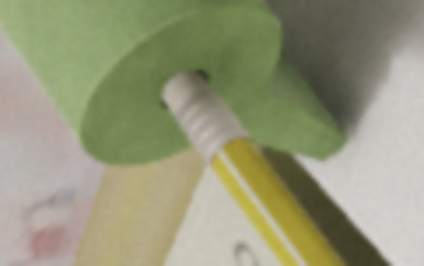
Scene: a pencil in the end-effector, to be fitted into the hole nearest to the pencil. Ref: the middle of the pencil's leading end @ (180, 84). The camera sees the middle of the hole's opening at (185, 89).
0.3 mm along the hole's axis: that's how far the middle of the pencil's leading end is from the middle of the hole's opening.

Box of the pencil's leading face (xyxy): [160, 67, 199, 101]
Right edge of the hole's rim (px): (208, 73)
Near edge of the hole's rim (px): (176, 77)
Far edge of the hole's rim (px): (193, 101)
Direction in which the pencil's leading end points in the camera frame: [-0.58, -0.73, 0.36]
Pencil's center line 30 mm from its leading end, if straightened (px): (290, 237)
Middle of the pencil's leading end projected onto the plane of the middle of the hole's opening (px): (179, 83)
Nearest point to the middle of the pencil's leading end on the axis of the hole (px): (186, 91)

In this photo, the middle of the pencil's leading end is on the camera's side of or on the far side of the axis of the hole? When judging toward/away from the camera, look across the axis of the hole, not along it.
Camera's side

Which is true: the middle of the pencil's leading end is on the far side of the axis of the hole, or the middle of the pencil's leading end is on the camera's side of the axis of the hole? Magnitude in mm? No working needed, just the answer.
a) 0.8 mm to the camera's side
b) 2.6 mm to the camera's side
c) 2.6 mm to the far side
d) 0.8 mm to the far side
b

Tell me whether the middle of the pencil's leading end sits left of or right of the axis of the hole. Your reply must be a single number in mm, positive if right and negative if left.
-0.2

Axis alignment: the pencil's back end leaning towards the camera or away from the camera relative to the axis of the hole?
Towards

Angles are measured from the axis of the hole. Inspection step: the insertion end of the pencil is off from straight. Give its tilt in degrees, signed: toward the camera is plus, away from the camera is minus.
-6°
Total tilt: 6°
